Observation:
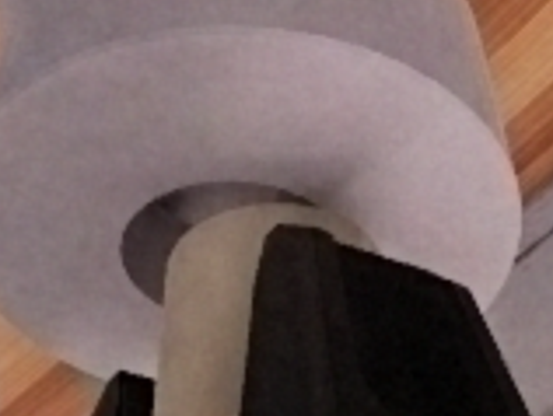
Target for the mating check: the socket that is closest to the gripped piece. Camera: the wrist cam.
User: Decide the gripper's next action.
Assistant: Shift the gripped piece 5.5 mm left and 2.4 mm away from the camera. Then slide it straight in.
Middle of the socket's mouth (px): [233, 259]
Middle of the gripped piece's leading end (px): [275, 273]
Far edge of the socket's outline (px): [232, 324]
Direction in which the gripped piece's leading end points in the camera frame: [0.06, -0.55, 0.83]
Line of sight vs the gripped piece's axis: 51 degrees
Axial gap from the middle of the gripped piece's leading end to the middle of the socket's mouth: 4.2 mm
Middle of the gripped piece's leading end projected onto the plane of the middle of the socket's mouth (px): [275, 248]
